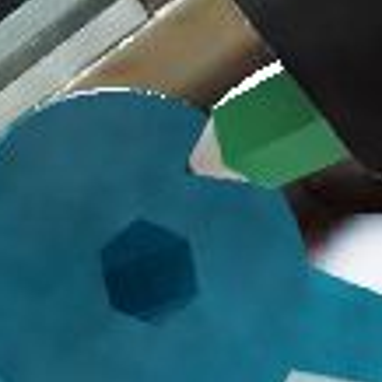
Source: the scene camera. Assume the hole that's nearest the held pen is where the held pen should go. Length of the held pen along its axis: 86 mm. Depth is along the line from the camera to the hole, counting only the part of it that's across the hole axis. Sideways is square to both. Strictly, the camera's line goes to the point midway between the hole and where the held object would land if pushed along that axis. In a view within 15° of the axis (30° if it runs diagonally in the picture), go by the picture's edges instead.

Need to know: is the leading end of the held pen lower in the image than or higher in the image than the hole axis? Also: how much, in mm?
higher, 6 mm
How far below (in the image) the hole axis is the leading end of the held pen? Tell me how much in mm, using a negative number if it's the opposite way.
-6
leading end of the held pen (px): [184, 170]
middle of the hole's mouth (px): [150, 272]
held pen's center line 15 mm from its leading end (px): [287, 120]
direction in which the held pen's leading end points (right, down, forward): [-0.63, 0.12, 0.77]
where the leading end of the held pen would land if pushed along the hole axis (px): [144, 190]
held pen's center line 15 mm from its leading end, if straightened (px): [287, 119]
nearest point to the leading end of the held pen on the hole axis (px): [191, 257]
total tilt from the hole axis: 0 degrees
